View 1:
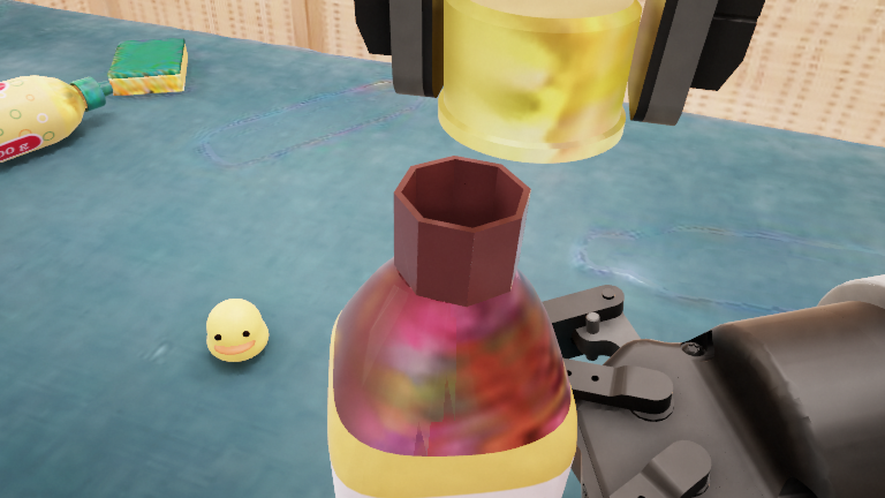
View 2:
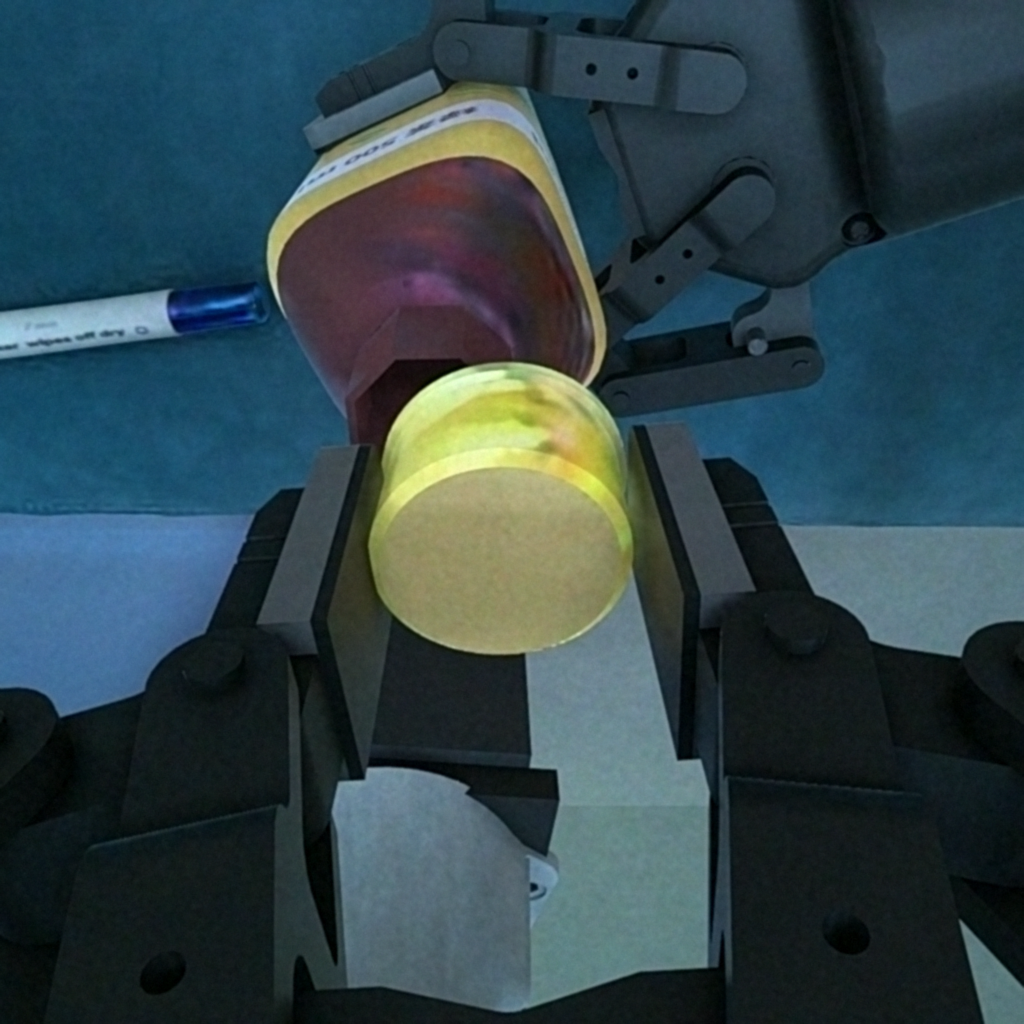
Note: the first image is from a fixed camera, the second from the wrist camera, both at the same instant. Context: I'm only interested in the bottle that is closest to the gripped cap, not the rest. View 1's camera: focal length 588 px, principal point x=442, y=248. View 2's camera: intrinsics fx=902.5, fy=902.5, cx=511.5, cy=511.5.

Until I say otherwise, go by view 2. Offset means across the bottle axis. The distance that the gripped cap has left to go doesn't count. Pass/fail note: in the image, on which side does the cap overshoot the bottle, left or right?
Right
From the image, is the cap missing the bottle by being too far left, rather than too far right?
No
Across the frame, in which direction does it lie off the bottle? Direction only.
right
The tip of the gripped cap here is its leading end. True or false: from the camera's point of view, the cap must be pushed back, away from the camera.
True
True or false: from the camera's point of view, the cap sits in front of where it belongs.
True
